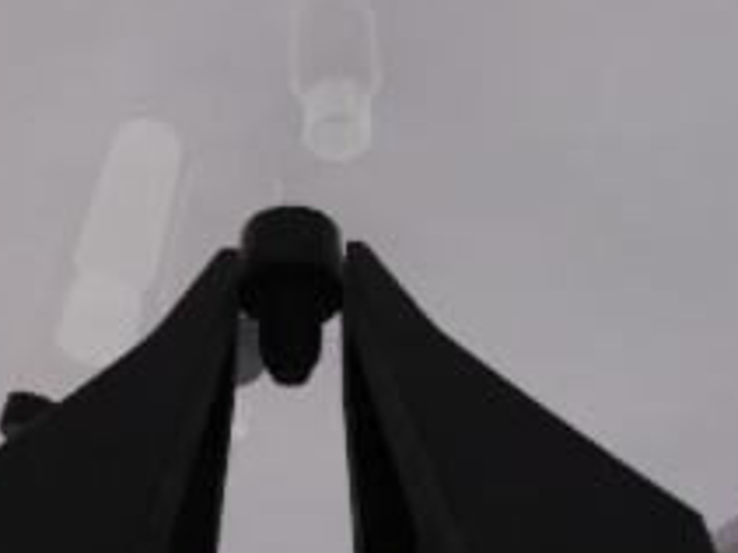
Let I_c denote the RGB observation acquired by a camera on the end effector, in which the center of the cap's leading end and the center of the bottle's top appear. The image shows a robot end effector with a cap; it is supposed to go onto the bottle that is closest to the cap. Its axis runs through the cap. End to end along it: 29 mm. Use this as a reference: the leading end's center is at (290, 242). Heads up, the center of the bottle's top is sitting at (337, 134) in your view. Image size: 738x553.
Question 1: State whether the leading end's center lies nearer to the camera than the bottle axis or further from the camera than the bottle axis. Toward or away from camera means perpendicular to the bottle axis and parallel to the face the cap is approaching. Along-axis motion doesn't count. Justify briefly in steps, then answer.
Leading end at (290, 242), bottle at (337, 134)
Gap along the axis ≈ 21.6 mm
Pushed straight on, it lands at (293, 162)
Its miss has a component of 27.3 px further from the camera
Scale that way ≈ 3.8 px/mm
Offset = 27.3 / 3.8 = 7.2 mm
=> Further

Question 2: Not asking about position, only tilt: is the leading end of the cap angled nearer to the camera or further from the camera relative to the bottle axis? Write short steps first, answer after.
If it were straight, the cap would be seen about 48° from end-on
It's seen about 45° from end-on
Its back end leans 48 - 45 = 3° nearer to the camera, so its leading end points further from the camera
=> Further
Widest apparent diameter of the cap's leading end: 103 px
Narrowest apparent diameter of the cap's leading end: 70 px
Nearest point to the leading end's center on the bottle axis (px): (340, 214)
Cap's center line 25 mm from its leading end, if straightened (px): (285, 360)
